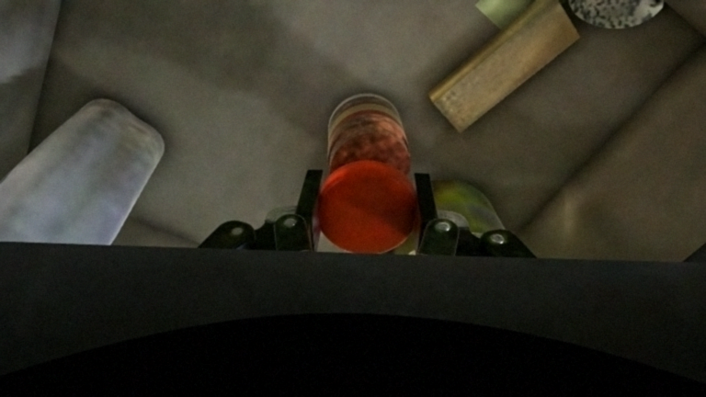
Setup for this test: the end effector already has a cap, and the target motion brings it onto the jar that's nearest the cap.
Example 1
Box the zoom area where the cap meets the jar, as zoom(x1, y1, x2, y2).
zoom(290, 100, 470, 280)
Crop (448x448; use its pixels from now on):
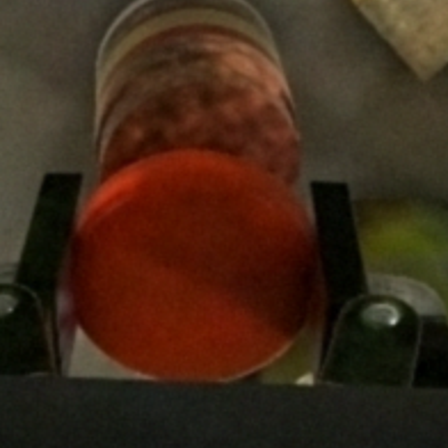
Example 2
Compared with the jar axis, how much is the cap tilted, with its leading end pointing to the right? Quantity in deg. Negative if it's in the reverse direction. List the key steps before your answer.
Leading end at [193, 257]
10 mm back along its center line: [191, 289]
If it were straight, that would be at [199, 290]
The difference has a component of 7.8 px to the left
At about 5.91 px/mm, that's 7.8 / 5.91 = 1.3 mm
Its tail end leans asin(1.3 / 10) = 7° that way, so its leading end points to the right
Answer: 7
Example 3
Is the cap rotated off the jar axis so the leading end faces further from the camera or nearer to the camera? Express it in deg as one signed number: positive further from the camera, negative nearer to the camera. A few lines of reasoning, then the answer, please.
If it were straight, the cap would be seen about 36° from end-on
It's seen about 34° from end-on
Its tail end leans 36 - 34 = 2° nearer to the camera, so its leading end points further from the camera
Answer: 2
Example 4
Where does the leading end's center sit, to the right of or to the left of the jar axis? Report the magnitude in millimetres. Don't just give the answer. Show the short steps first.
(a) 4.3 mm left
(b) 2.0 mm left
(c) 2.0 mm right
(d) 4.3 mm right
Leading end at [193, 257], jar at [200, 172]
Gap along the axis ≈ 27.2 mm
Pushed straight on, it lands at [179, 178]
Its miss has a component of 21.9 px to the left
Scale that way ≈ 5.08 px/mm
Offset = 21.9 / 5.08 = 4.3 mm
Answer: a
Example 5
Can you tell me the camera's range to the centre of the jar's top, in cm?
21.8 cm
